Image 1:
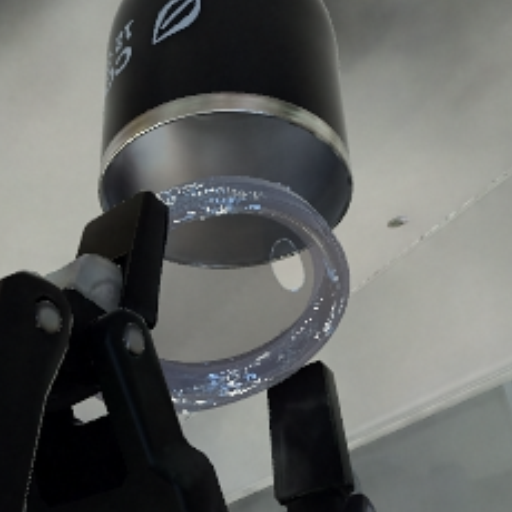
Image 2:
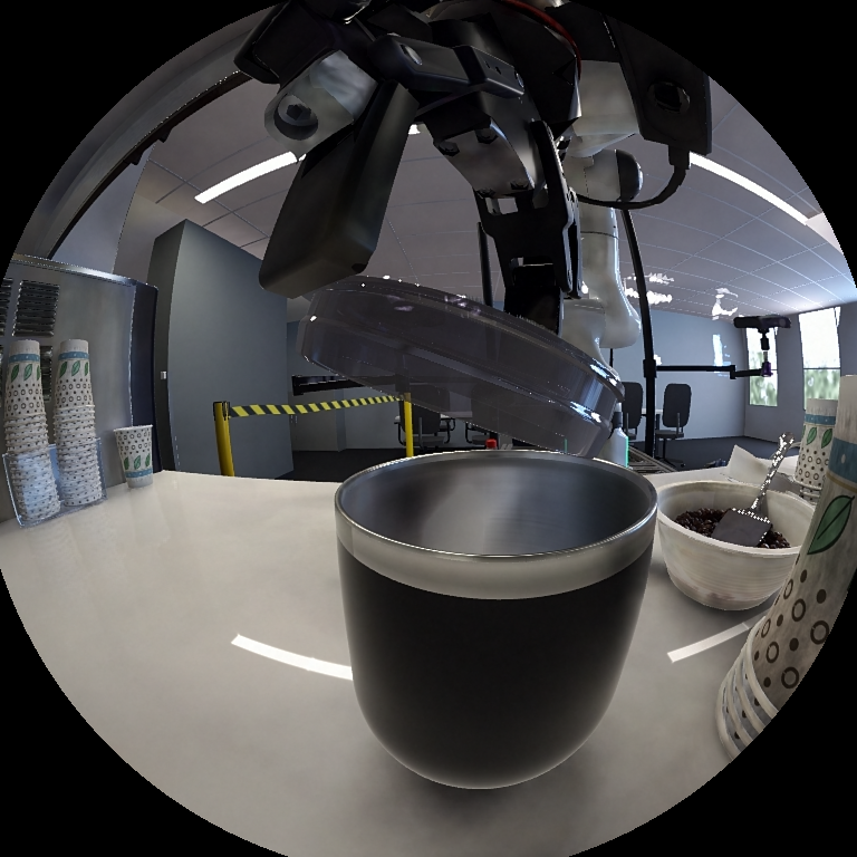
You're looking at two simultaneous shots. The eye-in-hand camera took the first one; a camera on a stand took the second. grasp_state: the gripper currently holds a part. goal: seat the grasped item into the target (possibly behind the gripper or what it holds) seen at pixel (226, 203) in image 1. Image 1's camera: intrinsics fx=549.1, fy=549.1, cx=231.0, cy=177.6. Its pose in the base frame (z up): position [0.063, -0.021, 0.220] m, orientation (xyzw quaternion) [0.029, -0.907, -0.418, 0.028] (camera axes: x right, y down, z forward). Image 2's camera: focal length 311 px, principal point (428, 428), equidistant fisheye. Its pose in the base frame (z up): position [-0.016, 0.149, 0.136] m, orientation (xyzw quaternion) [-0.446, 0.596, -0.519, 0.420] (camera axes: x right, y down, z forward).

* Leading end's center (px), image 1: (213, 278)
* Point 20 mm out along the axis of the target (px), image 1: (227, 257)
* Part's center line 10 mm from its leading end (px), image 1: (220, 300)
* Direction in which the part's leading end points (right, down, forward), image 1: [-0.22, -0.49, 0.84]
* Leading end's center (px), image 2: (447, 398)
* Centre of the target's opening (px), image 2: (496, 479)
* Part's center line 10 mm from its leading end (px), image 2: (461, 359)
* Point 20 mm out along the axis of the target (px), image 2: (495, 399)
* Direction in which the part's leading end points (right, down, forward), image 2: [-0.33, 0.93, 0.19]
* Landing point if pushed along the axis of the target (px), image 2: (449, 481)
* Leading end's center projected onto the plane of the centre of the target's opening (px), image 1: (213, 223)

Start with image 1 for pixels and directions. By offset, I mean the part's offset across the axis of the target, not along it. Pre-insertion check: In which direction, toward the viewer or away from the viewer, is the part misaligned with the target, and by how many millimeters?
Away from the viewer, 10.9 mm

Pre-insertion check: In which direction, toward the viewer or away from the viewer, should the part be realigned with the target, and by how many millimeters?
Toward the viewer, 10.9 mm

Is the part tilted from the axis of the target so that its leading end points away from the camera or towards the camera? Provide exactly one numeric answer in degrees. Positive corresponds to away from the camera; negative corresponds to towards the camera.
19

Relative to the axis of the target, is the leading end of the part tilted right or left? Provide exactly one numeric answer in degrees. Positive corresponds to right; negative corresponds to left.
-11

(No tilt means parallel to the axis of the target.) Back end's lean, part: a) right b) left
a
